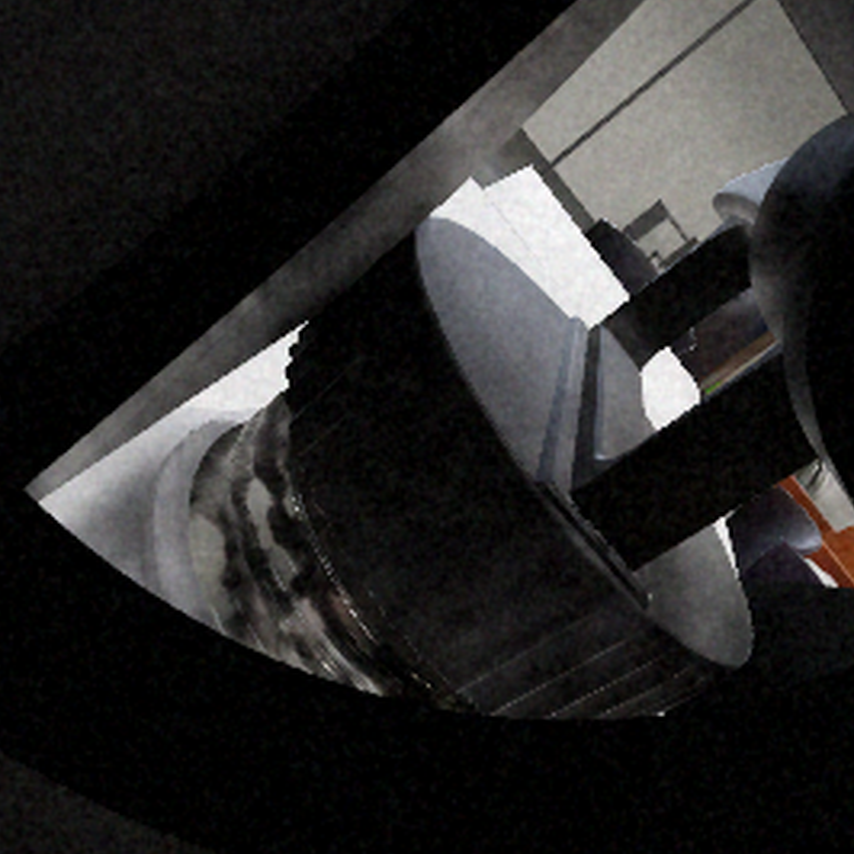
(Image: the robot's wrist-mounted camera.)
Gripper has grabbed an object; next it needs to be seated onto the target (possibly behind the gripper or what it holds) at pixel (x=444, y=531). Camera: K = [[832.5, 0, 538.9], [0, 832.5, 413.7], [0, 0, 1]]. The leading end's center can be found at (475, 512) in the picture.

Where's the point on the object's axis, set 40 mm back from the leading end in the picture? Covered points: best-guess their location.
(715, 339)
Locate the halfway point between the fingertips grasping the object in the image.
(532, 433)
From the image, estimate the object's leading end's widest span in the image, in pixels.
513 px
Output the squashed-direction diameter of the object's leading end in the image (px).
215 px
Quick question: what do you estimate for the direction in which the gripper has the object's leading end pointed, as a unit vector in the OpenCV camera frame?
[-0.77, 0.57, 0.28]
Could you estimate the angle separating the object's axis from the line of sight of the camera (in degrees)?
66°
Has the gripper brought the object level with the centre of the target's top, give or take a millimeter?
No
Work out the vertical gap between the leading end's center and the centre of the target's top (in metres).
0.0069 m
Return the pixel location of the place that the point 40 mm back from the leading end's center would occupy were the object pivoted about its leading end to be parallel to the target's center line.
(715, 341)
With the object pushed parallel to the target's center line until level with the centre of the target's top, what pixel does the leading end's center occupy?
(438, 539)
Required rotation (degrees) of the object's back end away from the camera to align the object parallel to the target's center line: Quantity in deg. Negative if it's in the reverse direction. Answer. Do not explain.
-1
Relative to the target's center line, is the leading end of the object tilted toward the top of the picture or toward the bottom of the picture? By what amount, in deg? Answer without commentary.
0°
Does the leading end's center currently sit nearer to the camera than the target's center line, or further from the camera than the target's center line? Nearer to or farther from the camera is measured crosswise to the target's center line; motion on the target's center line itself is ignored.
Nearer
